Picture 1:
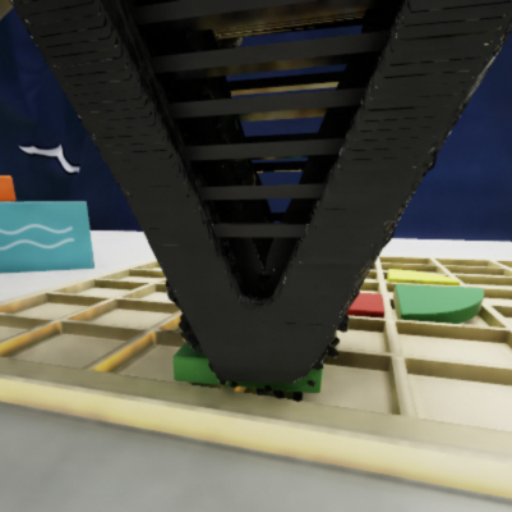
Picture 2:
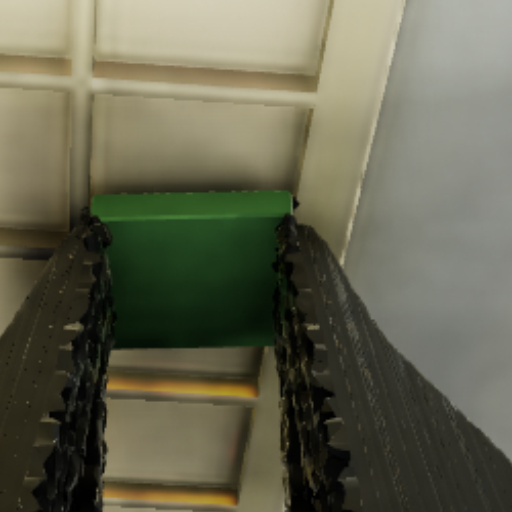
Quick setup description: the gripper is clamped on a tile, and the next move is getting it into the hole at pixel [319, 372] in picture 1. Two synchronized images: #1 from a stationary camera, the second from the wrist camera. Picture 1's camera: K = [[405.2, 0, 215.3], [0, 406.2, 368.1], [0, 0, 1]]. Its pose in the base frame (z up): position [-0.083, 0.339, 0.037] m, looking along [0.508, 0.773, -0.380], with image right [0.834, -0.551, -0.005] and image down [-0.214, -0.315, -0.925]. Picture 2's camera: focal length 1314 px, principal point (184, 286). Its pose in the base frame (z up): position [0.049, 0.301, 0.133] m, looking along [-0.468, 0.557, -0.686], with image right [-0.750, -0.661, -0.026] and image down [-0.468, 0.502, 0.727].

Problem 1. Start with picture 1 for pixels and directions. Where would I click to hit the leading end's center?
(254, 359)

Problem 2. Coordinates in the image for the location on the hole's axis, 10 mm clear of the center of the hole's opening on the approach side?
(324, 322)

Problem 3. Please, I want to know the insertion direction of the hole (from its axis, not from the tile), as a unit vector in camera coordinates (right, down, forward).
[0.01, 0.92, 0.38]

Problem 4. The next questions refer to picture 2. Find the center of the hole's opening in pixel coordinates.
(193, 183)

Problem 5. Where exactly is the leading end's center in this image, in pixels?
(194, 261)

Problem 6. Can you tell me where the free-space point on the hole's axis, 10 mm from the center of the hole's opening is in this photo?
(192, 237)

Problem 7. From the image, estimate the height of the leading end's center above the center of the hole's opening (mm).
1 mm

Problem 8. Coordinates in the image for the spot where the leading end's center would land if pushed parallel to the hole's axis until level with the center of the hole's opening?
(194, 253)

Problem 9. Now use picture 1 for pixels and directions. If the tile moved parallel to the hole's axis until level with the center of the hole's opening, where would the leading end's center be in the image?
(254, 366)

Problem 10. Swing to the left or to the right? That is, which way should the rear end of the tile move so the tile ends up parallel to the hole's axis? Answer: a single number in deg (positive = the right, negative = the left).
0

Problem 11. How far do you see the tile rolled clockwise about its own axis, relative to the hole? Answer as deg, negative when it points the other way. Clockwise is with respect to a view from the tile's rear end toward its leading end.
-6

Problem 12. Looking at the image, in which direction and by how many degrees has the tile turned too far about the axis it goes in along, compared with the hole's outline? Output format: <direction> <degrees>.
counterclockwise 6

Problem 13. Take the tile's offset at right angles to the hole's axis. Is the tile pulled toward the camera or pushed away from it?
pushed

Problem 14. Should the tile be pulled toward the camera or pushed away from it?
pulled

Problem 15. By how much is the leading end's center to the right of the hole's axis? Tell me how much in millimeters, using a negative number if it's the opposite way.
-13

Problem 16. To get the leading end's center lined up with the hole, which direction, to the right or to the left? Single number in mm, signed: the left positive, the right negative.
-13

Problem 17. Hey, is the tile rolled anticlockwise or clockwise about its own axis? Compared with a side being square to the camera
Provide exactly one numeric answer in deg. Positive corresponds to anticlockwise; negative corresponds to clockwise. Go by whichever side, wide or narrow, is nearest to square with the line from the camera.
-8
